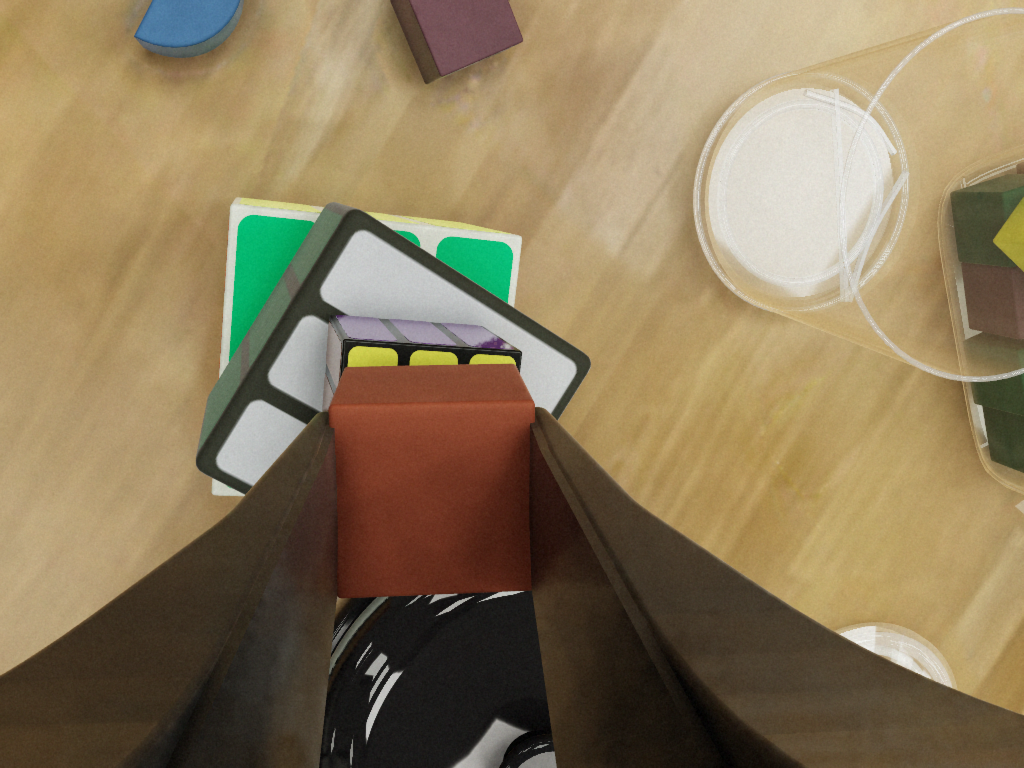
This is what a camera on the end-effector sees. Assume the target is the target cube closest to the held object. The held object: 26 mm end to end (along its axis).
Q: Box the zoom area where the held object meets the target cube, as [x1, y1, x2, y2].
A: [250, 230, 570, 550]
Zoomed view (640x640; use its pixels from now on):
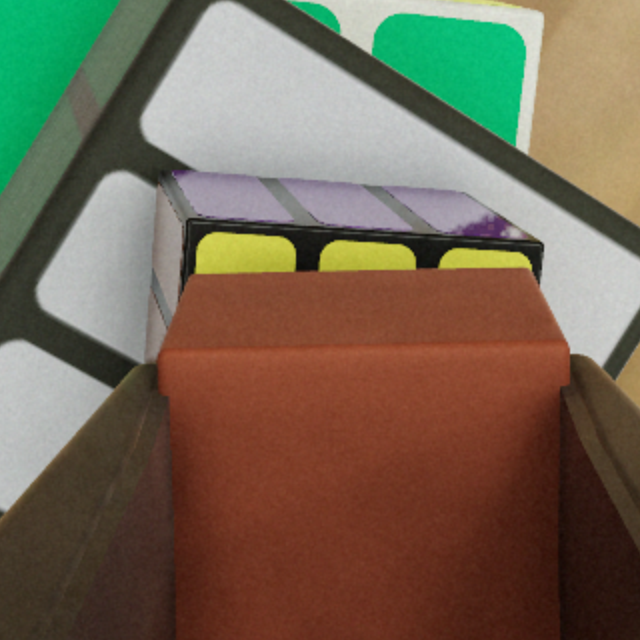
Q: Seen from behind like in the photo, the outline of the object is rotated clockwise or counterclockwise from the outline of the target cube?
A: counterclockwise
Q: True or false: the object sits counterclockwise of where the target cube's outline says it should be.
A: True.
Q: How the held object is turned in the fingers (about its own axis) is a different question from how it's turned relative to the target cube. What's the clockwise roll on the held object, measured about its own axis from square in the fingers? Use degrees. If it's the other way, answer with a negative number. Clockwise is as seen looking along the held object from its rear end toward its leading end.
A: 0
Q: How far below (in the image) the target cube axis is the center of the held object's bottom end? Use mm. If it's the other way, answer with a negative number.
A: 0
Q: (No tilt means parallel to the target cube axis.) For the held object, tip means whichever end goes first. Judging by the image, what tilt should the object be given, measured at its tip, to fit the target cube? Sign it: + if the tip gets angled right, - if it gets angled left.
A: -9°
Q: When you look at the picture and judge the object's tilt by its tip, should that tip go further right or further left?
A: The tip should go further left.
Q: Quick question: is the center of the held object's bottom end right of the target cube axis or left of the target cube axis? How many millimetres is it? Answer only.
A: 0 mm
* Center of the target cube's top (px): (354, 407)
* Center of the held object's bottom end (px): (364, 434)
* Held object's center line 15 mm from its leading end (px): (367, 493)
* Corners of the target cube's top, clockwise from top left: (185, 216), (547, 241), (509, 583), (158, 576)
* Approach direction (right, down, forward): [-0.25, -0.20, 0.95]
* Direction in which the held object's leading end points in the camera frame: [-0.09, -0.21, 0.97]
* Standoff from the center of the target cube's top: 7 mm
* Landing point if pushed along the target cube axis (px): (349, 411)
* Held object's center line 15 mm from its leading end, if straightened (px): (402, 491)
